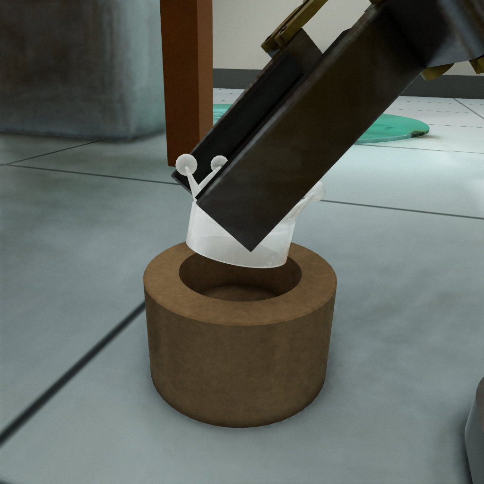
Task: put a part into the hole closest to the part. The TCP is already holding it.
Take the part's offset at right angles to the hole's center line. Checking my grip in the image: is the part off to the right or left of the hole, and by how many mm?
Left, 2 mm
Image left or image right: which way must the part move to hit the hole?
Image right
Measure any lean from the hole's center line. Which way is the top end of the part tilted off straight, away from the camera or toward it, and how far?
Away from the camera, 8 degrees
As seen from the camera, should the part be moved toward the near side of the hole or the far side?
near
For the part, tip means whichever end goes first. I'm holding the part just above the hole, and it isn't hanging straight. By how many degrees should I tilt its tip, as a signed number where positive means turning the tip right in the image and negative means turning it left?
10°
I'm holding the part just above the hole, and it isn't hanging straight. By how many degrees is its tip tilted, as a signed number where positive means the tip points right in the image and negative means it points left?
-10°
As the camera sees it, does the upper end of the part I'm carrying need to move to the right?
No
